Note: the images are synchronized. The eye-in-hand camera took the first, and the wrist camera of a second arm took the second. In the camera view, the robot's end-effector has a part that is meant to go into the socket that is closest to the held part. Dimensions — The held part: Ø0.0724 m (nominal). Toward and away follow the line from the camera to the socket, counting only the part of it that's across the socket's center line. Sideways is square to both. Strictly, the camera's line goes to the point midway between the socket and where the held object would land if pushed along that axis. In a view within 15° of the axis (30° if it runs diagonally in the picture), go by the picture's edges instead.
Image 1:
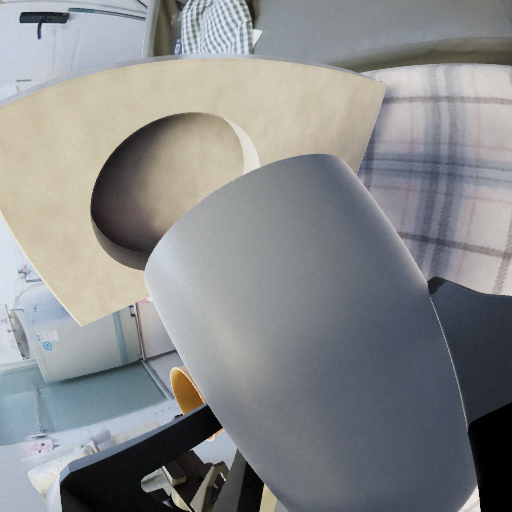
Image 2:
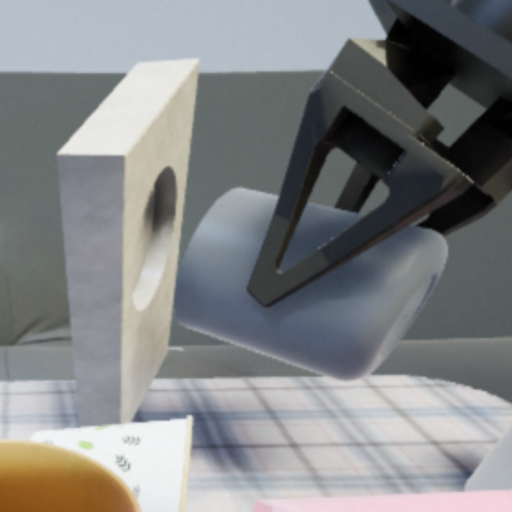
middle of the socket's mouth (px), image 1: x=183, y=203
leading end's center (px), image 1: x=254, y=238
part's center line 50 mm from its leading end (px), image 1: x=336, y=376
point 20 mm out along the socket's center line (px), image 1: x=205, y=234
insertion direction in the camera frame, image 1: [-0.56, -0.66, 0.50]
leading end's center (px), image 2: x=212, y=262
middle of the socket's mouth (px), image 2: x=155, y=243
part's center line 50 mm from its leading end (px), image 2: x=295, y=286
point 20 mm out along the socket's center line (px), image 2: x=189, y=246
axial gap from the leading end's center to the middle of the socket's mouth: 33.1 mm
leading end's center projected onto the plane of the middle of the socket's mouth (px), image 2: x=156, y=257
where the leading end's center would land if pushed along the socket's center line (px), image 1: x=208, y=187
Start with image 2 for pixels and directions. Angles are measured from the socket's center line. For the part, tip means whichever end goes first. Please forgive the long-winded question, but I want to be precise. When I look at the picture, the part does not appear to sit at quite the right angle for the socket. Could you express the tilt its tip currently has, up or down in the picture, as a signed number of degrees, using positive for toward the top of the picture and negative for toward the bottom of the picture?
+8°
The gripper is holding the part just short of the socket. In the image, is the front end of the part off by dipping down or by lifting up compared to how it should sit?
up
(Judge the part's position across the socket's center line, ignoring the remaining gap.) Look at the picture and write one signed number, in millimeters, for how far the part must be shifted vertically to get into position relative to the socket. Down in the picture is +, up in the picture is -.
-7.0 mm
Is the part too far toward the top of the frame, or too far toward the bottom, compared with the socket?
Too far toward the bottom
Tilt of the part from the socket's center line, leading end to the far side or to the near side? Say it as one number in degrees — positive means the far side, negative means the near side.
16
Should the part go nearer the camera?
Yes
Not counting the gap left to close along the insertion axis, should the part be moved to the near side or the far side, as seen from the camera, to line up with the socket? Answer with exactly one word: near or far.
near
